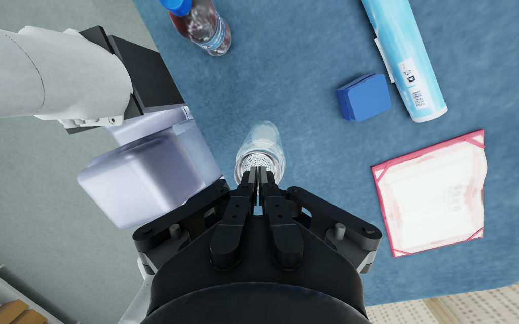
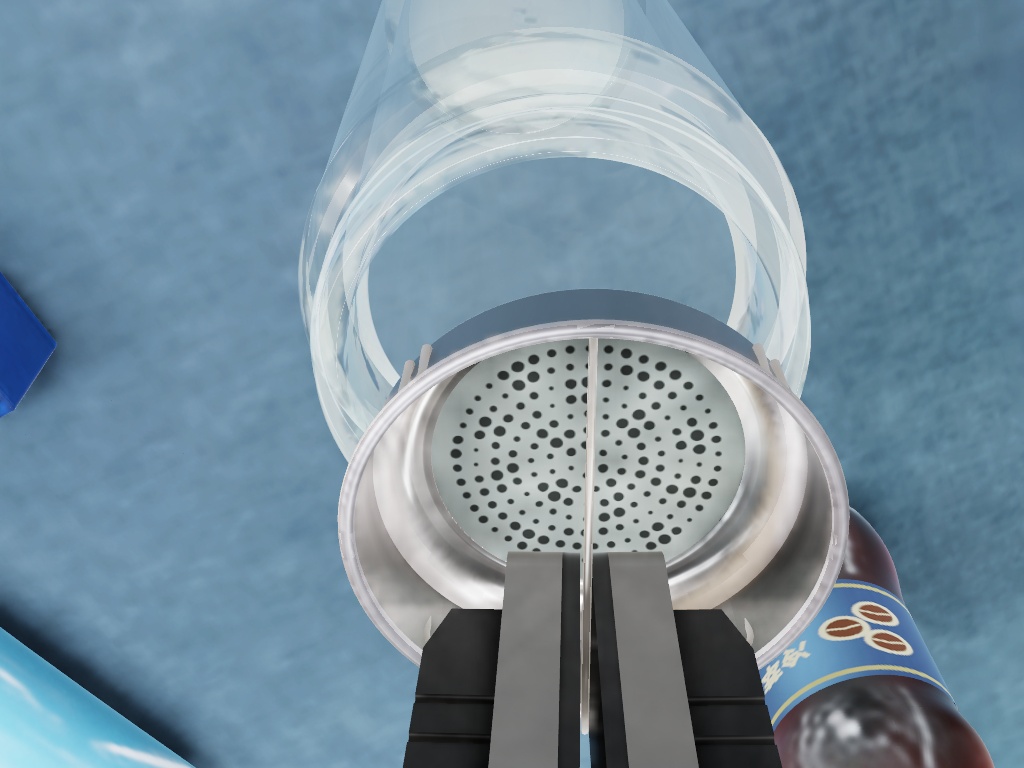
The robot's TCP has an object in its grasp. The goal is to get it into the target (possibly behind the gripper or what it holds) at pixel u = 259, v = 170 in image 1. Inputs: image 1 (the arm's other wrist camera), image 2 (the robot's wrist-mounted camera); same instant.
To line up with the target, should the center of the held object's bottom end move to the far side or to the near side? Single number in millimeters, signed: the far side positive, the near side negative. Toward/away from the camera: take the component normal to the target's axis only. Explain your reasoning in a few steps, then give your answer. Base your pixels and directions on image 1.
Image 1: leading end at (257, 168), target at (259, 170)
Image 2: leading end at (586, 459), target at (563, 371)
Let g be the gap along the axis, d the offset away from image 1's camera, and s the offset to the right in image 1
s ≈ -2.7 mm
In image 1 it looks -0.8 mm out along the axis: 0.43 g + 0.9 d + 0.01 s = -0.8
In image 2 it looks 10.2 mm out along the axis: 0.5 g - 0.83 d - 0.24 s = 10.2
Solving: g = 9.9 mm, d = -5.6 mm
Answer: 5.6
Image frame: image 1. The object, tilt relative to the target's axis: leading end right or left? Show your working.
Leading end at (257, 168)
10 mm back along its center line: (257, 172)
If it were straight, that would be at (257, 172)
The difference has a component of 0.5 px right
At about 0.91 px/mm, that's 0.5 / 0.91 = 0.5 mm
Its back end leans asin(0.5 / 10) = 3° that way, so its leading end points left
Answer: left
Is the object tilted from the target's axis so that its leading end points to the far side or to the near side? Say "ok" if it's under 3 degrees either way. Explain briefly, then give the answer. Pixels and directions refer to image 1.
Leading end at (257, 168)
10 mm back along its center line: (257, 172)
If it were straight, that would be at (257, 172)
The difference has a component of 0.3 px to the near side
At about 0.81 px/mm, that's 0.3 / 0.81 = 0.4 mm
Its back end leans asin(0.4 / 10) = 2° that way, so its leading end points to the far side
Answer: ok
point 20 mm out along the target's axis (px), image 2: (578, 469)
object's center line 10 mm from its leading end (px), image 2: (589, 515)
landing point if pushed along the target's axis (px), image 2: (578, 413)
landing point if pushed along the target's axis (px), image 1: (258, 165)
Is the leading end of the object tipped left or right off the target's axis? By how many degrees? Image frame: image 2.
right, 4 degrees
